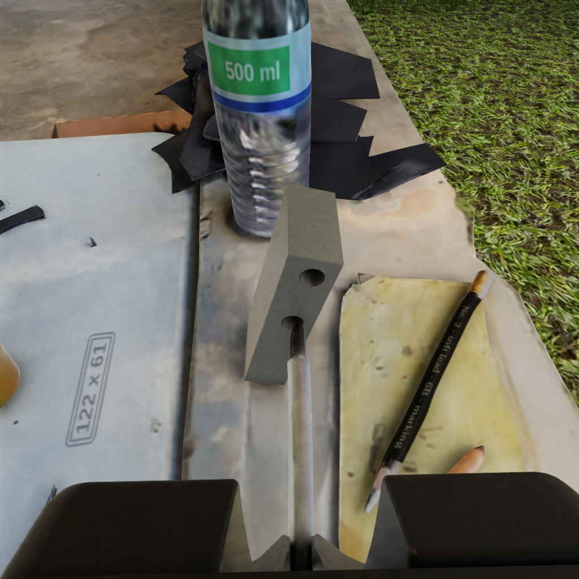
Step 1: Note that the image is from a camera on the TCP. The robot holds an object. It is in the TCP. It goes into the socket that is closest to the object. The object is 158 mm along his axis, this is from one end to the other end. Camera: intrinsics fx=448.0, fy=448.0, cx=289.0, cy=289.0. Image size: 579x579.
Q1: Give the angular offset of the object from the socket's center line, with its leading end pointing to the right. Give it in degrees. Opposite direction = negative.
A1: 1

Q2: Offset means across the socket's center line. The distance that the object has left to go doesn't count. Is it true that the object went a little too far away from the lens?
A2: No

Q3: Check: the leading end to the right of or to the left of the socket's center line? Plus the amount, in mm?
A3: 3 mm right

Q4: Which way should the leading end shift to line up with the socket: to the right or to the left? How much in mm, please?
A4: 3 mm left

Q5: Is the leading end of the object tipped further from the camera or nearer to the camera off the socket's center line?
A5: further

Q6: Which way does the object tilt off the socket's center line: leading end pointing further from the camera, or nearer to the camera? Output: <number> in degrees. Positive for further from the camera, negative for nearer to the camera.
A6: 4

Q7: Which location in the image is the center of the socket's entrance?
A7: (292, 323)

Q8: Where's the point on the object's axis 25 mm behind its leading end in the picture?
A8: (298, 367)

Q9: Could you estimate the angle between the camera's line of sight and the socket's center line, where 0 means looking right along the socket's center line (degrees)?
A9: 53

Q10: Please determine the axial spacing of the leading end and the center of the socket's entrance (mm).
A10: 2

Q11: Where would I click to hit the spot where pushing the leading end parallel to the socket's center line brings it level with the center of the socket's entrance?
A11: (298, 320)

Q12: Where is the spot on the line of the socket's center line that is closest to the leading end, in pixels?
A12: (292, 326)

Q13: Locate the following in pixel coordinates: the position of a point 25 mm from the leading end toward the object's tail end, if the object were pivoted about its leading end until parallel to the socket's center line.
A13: (299, 369)
